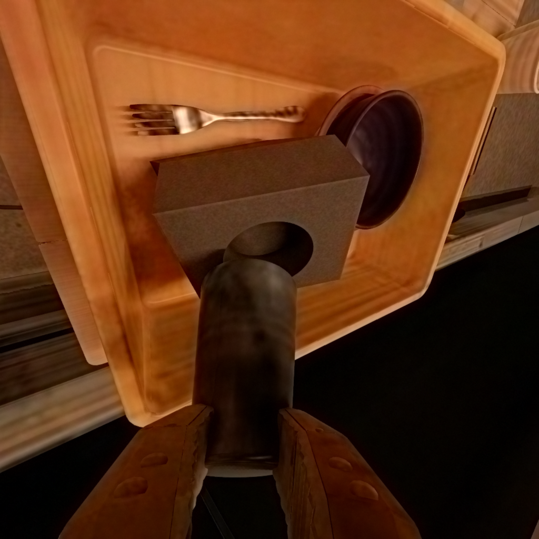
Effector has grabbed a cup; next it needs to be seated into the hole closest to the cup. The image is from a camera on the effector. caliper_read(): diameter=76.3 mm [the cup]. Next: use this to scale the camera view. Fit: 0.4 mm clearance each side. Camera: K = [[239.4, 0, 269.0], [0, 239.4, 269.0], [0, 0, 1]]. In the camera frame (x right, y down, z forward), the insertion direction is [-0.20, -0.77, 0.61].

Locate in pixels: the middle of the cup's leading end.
(249,294)
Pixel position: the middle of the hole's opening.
(269,258)
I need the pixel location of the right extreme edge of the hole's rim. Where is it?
(314,248)
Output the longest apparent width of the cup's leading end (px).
96
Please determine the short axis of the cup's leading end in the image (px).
64
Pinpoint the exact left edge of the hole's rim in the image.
(223,268)
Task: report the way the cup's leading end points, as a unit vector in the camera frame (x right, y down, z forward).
[-0.02, -0.69, 0.73]
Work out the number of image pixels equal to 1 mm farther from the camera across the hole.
0.8
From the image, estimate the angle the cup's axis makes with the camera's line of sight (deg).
49
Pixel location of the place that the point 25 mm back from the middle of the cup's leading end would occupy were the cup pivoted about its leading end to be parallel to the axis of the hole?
(254,323)
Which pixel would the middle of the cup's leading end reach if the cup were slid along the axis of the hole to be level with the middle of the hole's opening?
(245,269)
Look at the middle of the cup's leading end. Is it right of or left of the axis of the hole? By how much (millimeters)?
21.8 mm left
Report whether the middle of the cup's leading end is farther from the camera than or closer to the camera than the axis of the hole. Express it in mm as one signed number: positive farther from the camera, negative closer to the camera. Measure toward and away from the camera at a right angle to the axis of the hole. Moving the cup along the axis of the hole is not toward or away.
8.0
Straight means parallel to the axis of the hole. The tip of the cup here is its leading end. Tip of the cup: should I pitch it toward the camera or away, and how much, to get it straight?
Toward, 9°
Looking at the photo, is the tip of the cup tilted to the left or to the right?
To the right.
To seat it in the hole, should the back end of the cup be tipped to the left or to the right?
right
